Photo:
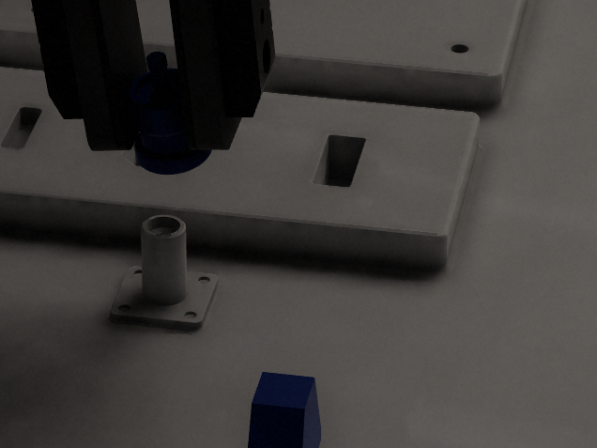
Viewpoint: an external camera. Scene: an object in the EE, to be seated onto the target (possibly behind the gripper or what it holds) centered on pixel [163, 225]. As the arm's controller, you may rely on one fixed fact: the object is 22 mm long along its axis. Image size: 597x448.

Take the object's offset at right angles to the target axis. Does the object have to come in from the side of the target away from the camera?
Yes
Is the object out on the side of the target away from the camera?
Yes
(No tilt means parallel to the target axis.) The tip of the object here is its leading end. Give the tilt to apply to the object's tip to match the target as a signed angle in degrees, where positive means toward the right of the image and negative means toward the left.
-8°
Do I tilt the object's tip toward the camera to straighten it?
Yes.
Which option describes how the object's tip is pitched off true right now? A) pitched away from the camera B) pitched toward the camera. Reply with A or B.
A
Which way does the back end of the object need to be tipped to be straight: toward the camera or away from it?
The back end needs to be tipped away from the camera.
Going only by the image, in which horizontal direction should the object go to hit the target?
Leftward
